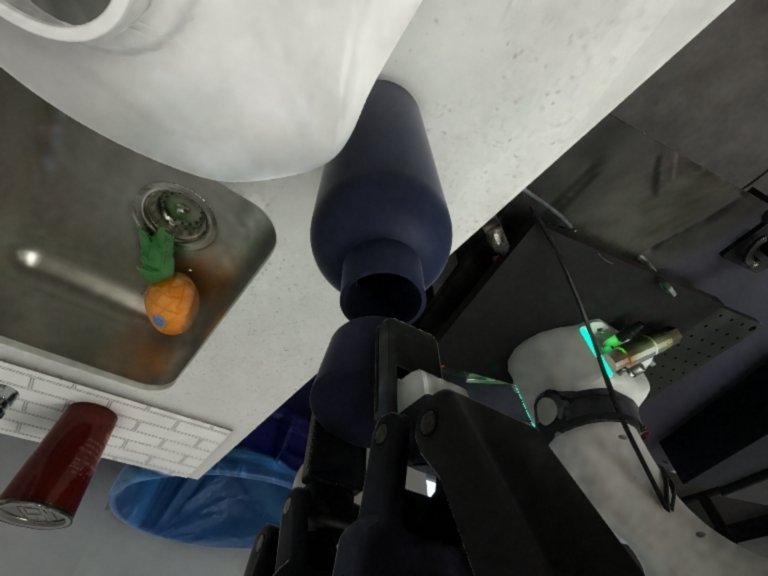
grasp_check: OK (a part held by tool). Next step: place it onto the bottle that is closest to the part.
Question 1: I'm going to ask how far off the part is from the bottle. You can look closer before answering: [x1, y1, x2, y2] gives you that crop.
[220, 240, 490, 510]
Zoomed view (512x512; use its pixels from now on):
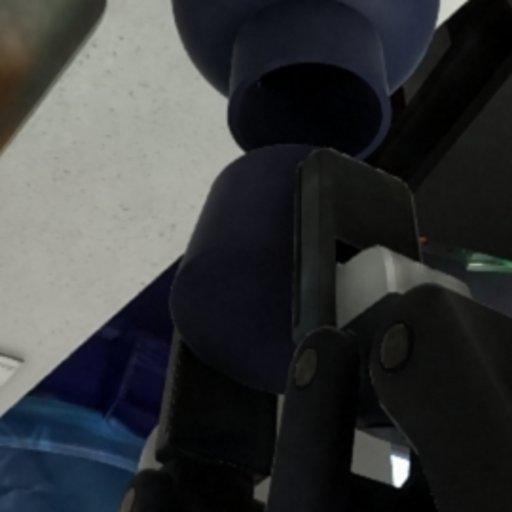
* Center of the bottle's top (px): x=309, y=119
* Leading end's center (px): x=306, y=221
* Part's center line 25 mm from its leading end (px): x=284, y=317
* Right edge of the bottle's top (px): x=392, y=117
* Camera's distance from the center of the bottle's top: 16.2 cm
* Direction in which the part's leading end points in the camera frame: [0.15, -0.56, 0.82]
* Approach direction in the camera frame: [-0.02, -0.66, 0.75]
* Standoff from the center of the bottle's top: 20.2 mm
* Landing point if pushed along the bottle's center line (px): x=304, y=151
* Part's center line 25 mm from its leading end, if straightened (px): x=308, y=328
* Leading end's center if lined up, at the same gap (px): x=311, y=188

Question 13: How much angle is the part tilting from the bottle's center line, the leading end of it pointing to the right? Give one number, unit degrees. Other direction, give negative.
10.0

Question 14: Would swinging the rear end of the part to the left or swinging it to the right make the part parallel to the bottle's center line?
Right

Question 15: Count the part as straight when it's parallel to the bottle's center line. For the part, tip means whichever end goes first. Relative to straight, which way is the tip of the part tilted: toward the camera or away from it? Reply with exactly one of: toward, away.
away

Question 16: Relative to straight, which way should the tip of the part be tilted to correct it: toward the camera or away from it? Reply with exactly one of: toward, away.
toward

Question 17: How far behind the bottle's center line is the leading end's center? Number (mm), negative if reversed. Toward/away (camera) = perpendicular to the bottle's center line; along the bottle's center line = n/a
10.4
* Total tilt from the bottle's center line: 12.3°
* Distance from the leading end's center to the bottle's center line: 10.4 mm
